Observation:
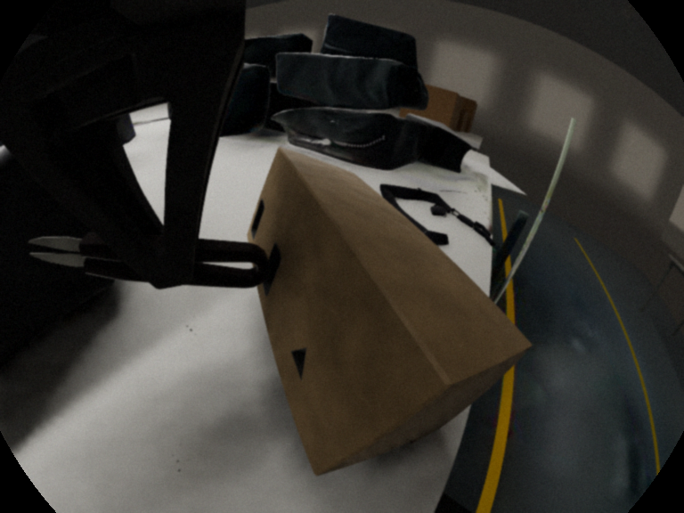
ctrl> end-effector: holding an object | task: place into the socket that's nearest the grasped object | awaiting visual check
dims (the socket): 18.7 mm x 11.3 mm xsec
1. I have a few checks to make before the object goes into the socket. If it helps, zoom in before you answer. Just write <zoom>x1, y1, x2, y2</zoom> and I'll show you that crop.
<zoom>160, 190, 320, 350</zoom>
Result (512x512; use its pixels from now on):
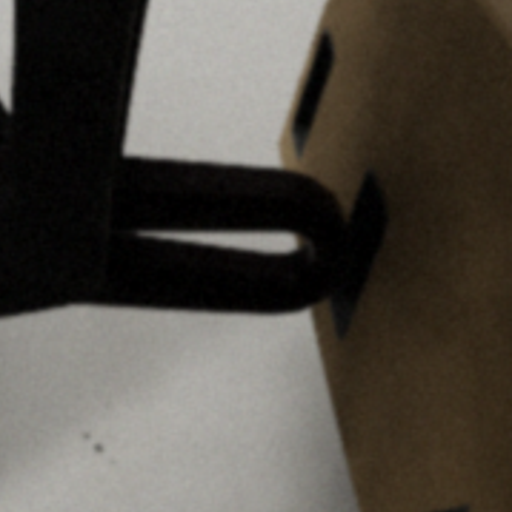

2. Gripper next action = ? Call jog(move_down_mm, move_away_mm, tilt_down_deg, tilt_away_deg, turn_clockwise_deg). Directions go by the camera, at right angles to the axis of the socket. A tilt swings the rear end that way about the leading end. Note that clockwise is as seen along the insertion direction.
jog(0.8, 2.8, -4, -8, 1)

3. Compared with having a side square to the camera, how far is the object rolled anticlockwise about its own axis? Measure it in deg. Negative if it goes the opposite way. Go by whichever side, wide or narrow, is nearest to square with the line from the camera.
-36
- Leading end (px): (348, 247)
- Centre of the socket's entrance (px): (354, 255)
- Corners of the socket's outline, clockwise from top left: (369, 166), (388, 222), (341, 342), (326, 283)
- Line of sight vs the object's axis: 80°
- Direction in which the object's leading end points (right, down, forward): [0.90, 0.07, 0.43]
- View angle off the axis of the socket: 71°
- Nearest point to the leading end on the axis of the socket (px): (340, 253)
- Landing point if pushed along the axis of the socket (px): (362, 249)
